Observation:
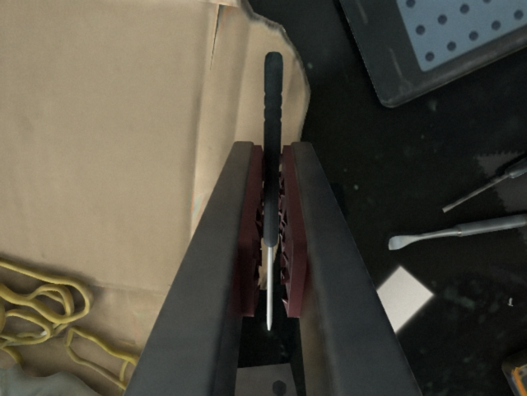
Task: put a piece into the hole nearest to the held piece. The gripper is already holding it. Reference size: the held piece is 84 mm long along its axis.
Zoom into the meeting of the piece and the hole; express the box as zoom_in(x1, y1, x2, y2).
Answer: zoom_in(160, 206, 350, 396)
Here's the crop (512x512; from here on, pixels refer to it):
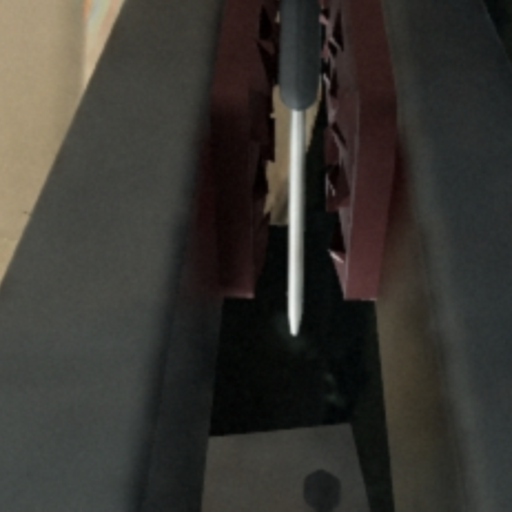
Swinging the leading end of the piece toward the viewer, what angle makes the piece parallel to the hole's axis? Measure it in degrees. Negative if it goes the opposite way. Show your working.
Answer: If it were straight, the piece would be seen about 39° from end-on
It's seen about 46° from end-on
Its tail end leans 46 - 39 = 7° away from the viewer, so its leading end points toward the viewer
Answer: -7
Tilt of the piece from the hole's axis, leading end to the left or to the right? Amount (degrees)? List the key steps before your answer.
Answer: Leading end at [294, 332]
30 mm back along its center line: [297, 119]
If it were straight, that would be at [312, 137]
The difference has a component of 18.1 px to the left
At about 9.0 px/mm, that's 18.1 / 9.0 = 2.0 mm
Its tail end leans asin(2.0 / 30) = 4° that way, so its leading end points to the right
Answer: right, 4°
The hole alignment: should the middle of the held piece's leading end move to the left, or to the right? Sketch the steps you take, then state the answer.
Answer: Leading end at [294, 332], hole at [322, 490]
Gap along the axis ≈ 24.8 mm
Pushed straight in, it lands at [283, 456]
Its miss has a component of 42.7 px to the left
Scale that way ≈ 7.3 px/mm
Offset = 42.7 / 7.3 = 5.8 mm
Answer: right
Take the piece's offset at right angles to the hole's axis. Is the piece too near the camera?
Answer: No
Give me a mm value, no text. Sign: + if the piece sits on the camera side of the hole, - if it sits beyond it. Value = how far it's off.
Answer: -3.5
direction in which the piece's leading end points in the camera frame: [0.00, 0.95, 0.30]
